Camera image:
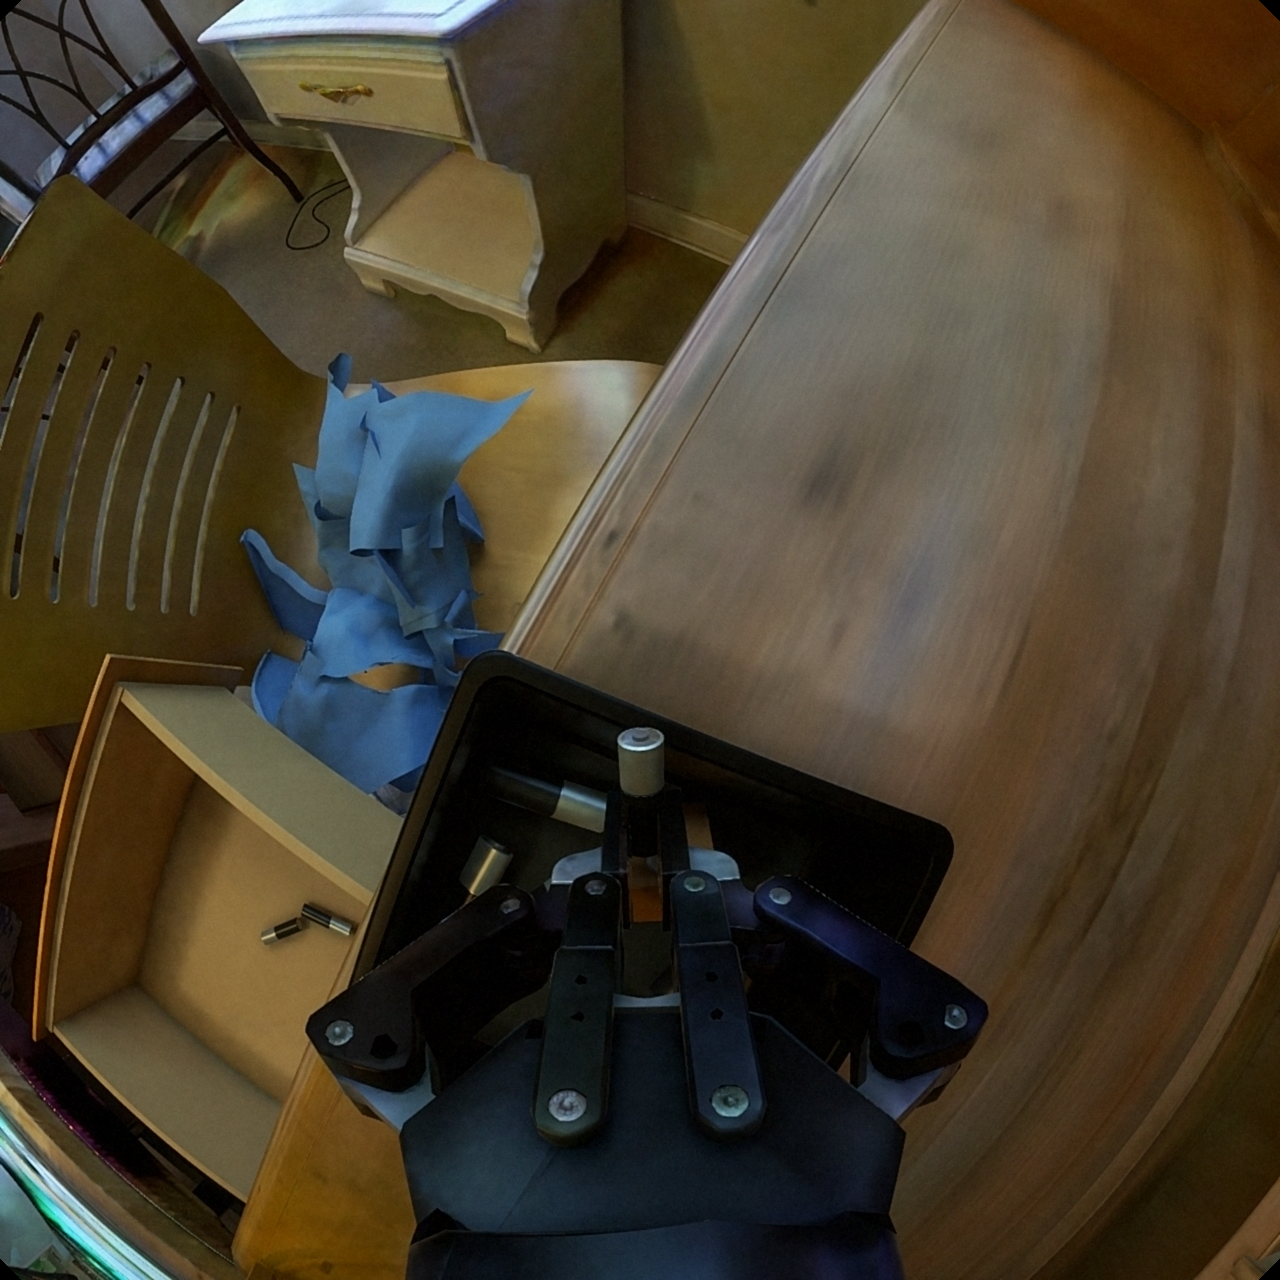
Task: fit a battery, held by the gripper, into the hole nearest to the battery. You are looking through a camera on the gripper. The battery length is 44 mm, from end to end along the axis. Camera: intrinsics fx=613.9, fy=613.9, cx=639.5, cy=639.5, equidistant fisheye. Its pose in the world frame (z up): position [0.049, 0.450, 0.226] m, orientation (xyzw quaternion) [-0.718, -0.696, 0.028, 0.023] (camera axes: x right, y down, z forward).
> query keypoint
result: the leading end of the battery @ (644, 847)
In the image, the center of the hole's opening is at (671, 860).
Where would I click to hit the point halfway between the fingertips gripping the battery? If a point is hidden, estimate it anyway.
(643, 816)
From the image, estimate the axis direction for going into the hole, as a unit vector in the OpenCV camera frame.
[0.03, 0.87, 0.50]
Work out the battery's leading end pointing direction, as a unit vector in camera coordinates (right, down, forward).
[0.03, 0.87, 0.49]
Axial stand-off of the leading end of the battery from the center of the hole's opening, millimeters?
9.9 mm
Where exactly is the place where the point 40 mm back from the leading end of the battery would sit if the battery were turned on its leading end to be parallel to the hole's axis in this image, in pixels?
(641, 746)
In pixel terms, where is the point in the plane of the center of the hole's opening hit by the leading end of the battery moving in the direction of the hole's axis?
(645, 867)
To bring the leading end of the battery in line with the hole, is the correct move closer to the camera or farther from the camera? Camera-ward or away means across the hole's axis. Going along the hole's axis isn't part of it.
farther
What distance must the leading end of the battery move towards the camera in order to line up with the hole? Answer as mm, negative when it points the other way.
-2.8
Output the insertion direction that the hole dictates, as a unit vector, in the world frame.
[0.83, 0.00, -0.56]
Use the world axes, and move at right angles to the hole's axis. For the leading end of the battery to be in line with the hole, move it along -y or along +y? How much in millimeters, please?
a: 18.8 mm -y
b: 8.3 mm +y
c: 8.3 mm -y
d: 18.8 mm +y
b
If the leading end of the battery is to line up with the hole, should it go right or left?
right
